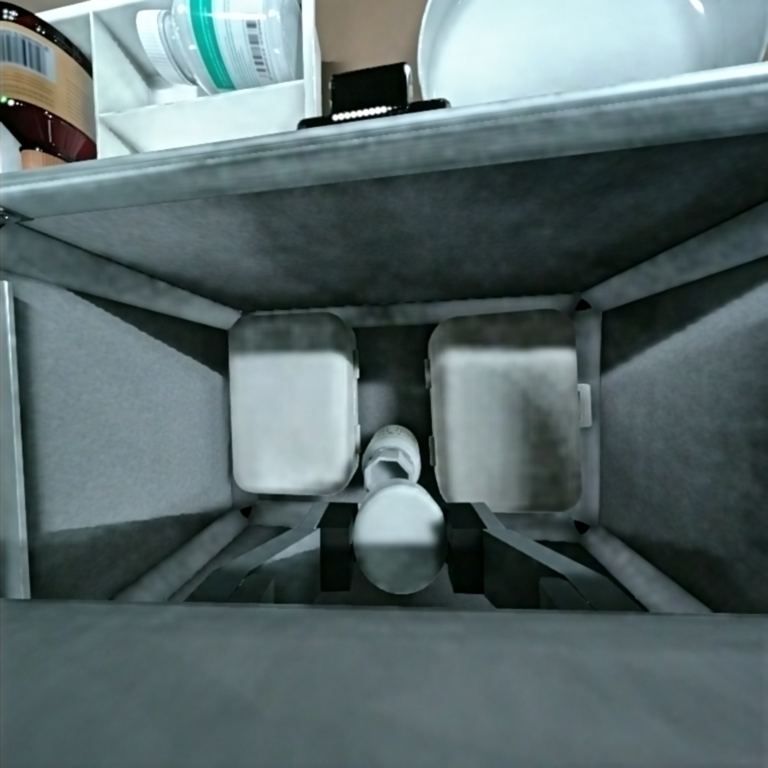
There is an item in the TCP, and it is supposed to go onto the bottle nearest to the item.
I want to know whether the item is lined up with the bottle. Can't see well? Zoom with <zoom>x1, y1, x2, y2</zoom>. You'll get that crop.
<zoom>320, 420, 480, 580</zoom>
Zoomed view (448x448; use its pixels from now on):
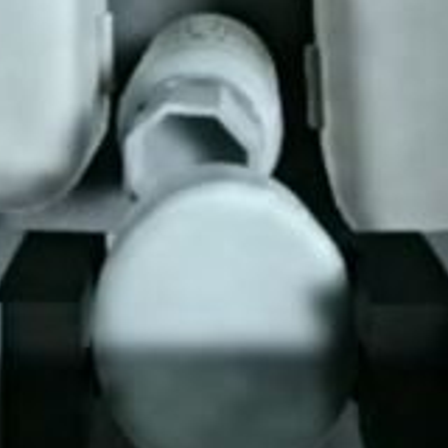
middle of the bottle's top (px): [189, 171]
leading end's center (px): [219, 284]
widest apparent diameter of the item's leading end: 255 px
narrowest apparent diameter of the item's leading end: 227 px
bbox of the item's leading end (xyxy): [105, 162, 333, 417]
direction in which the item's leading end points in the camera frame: [0.01, 0.24, 0.97]
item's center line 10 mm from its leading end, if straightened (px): [215, 339]
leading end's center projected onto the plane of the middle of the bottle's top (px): [226, 189]
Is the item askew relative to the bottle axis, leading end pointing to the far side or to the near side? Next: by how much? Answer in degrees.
far side, 16 degrees
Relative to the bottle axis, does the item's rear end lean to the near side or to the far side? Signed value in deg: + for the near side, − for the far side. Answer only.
16
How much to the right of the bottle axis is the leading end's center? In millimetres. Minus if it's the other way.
6.5
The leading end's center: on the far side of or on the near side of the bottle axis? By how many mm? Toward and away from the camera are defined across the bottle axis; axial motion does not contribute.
far side, 2.0 mm
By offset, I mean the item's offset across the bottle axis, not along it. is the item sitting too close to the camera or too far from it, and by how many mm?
too far from the camera, 2.0 mm
